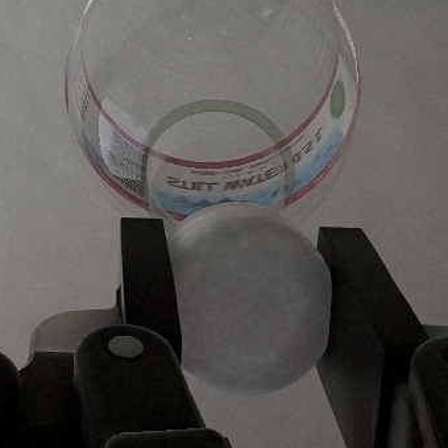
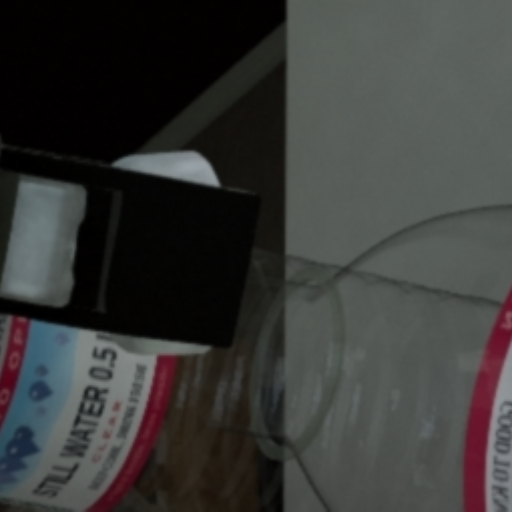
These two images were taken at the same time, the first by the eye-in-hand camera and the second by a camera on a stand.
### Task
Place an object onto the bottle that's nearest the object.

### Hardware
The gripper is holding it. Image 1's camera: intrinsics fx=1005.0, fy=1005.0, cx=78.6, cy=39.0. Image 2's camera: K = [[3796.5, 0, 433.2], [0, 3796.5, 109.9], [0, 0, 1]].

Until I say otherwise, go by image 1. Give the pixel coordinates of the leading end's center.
(236,288)
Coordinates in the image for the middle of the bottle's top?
(216,201)
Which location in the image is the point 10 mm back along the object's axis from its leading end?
(245,306)
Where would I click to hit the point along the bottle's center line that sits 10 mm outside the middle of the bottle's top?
(217,228)
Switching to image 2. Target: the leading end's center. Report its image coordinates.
(199,252)
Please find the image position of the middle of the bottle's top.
(228,349)
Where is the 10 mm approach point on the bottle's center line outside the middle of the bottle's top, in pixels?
(164,336)
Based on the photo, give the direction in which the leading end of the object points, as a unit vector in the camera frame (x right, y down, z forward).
[0.93, -0.04, 0.38]
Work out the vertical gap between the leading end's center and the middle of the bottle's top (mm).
5.9 mm
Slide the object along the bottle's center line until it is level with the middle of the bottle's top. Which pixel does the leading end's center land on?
(237,260)
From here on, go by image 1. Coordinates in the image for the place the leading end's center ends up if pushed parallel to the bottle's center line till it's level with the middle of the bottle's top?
(234,270)
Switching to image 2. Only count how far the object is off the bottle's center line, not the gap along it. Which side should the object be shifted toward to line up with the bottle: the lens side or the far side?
the lens side
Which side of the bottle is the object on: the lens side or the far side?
the far side
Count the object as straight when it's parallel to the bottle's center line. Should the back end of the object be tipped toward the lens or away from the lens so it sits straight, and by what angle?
Toward the lens, 5°
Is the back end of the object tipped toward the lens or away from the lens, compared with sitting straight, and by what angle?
Away from the lens, 5°
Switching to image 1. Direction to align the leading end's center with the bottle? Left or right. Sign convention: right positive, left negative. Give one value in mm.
-2.2
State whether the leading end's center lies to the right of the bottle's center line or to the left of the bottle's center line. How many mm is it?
Right, 2.2 mm
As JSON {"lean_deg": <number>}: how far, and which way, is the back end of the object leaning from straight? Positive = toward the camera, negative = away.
{"lean_deg": 14}
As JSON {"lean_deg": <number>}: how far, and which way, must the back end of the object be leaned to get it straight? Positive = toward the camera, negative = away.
{"lean_deg": -14}
